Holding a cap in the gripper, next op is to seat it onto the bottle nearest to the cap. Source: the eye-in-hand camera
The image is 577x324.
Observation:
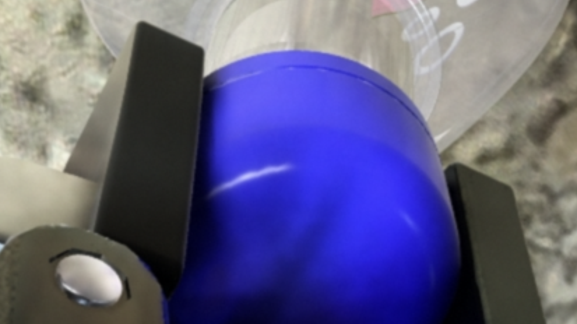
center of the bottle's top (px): (297, 149)
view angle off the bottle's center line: 29°
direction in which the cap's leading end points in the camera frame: [-0.08, -0.48, 0.87]
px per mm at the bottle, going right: 9.2
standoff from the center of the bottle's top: 0.7 cm
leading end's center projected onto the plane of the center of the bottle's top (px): (298, 152)
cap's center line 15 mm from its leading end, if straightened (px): (279, 266)
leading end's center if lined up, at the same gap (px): (292, 182)

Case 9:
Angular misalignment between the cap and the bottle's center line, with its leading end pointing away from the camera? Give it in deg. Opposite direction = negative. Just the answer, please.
2

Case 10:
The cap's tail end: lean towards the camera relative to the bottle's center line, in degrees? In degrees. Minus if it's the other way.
2

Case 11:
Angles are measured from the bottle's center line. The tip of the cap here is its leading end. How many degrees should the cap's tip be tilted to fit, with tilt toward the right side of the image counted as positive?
7°

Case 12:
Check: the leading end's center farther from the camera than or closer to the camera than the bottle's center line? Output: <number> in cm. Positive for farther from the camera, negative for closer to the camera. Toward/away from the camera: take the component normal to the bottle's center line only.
0.0

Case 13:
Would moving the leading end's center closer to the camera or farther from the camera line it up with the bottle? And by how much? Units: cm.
0.0 cm
